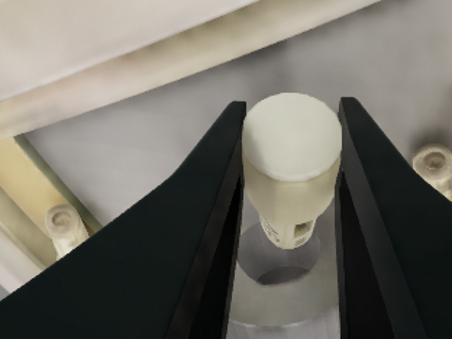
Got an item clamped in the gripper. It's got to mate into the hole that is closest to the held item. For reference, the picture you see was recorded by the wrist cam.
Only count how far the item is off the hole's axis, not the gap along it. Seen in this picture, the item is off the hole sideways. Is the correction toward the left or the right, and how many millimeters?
Toward the left, 3.7 mm
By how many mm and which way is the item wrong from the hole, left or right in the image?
3.7 mm right
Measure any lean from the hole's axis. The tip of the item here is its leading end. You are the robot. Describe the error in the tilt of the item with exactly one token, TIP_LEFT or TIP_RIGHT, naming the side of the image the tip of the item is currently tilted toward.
TIP_LEFT
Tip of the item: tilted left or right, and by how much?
Left by 5°
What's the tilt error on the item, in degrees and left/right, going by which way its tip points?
5° left
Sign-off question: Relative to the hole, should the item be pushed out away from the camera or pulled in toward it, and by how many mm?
In toward the camera, 1.5 mm
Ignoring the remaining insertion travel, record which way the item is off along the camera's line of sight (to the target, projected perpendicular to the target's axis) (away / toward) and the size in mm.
Away, 1.5 mm
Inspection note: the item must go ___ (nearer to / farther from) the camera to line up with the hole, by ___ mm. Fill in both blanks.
Nearer to, 1.5 mm
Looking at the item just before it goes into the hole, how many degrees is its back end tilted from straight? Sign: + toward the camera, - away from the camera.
+19°
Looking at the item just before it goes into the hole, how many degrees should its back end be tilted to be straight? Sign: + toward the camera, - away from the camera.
-19°
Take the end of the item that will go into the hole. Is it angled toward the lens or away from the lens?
Away from the lens
